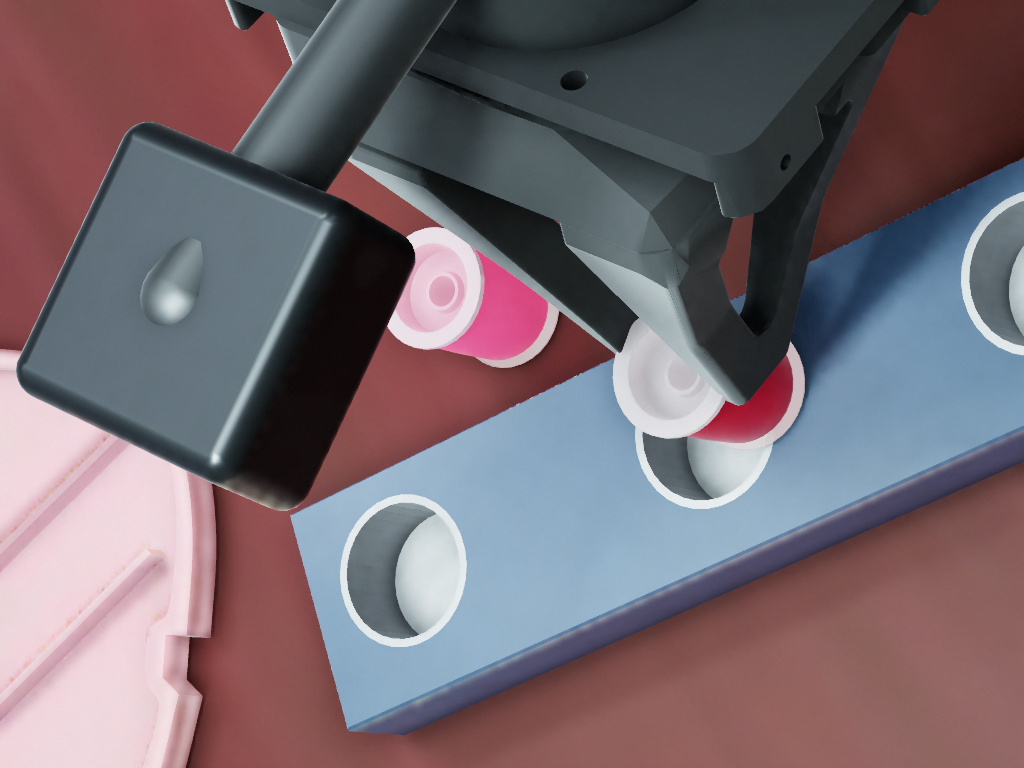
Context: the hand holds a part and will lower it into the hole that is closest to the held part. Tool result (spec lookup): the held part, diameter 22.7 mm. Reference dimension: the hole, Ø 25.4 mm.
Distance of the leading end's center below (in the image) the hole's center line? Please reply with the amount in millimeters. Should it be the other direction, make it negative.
-9.1

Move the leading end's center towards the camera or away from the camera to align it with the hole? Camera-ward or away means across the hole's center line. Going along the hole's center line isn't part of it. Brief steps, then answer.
Leading end at (748, 386), hole at (704, 428)
Gap along the axis ≈ 1.4 mm
Pushed straight in, it lands at (752, 387)
Its miss has a component of 37.2 px towards the camera
Scale that way ≈ 4.92 px/mm
Offset = 37.2 / 4.92 = 7.6 mm
=> Away

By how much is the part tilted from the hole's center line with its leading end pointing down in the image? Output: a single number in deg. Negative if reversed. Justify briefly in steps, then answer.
Leading end at (748, 386)
20 mm back along its center line: (692, 375)
If it were straight, that would be at (692, 371)
The difference has a component of 3.6 px down in the image
At about 5.87 px/mm, that's 3.6 / 5.87 = 0.6 mm
Its rear end leans asin(0.6 / 20) = 2° that way, so its leading end points up in the image
=> -2

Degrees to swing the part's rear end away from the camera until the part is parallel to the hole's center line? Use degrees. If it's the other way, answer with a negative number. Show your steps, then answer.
Leading end at (748, 386)
20 mm back along its center line: (692, 375)
If it were straight, that would be at (692, 371)
The difference has a component of 0.9 px towards the camera
At about 5.05 px/mm, that's 0.9 / 5.05 = 0.2 mm
Its rear end leans asin(0.2 / 20) = 1° that way, so its leading end points away from the camera
=> 1
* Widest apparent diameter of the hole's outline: 144 px
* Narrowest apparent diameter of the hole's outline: 123 px
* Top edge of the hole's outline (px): (721, 358)
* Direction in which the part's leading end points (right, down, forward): [0.54, 0.09, 0.84]
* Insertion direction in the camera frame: [0.54, 0.13, 0.83]
